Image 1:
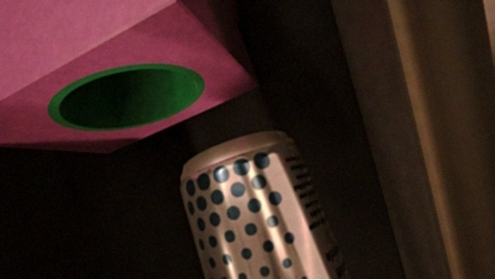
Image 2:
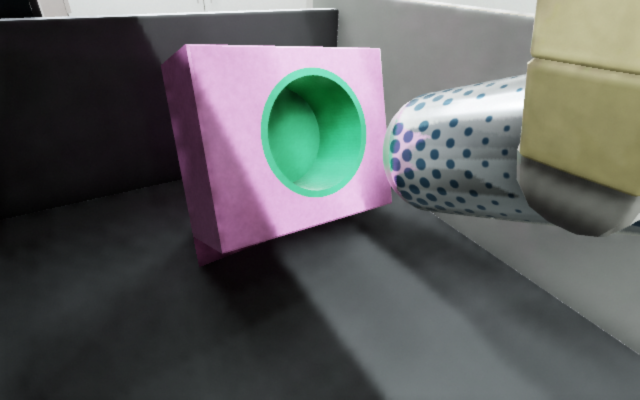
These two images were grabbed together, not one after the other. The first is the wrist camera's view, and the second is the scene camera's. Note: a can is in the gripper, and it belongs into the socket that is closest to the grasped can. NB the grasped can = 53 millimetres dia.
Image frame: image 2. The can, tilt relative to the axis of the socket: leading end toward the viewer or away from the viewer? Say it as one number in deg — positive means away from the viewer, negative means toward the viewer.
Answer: 0
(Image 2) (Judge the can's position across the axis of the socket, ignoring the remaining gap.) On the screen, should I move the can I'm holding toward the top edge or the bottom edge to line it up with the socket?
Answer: top
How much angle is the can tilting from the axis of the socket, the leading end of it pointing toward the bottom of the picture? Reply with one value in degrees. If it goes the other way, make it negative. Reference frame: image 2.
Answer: 1
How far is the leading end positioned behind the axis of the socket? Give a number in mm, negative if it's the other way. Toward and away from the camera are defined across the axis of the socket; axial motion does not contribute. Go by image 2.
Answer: 32.9
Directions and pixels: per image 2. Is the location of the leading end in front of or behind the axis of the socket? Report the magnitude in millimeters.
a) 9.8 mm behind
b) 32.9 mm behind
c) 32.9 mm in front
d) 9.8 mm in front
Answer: b
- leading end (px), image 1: (234, 150)
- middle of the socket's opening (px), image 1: (134, 103)
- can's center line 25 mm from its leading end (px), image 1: (253, 207)
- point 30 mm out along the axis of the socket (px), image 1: (152, 168)
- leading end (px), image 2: (416, 153)
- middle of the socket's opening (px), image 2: (318, 133)
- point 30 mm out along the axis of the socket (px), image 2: (358, 130)
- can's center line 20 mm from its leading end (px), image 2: (452, 152)
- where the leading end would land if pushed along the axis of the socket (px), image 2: (368, 153)
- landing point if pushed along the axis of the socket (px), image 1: (211, 82)
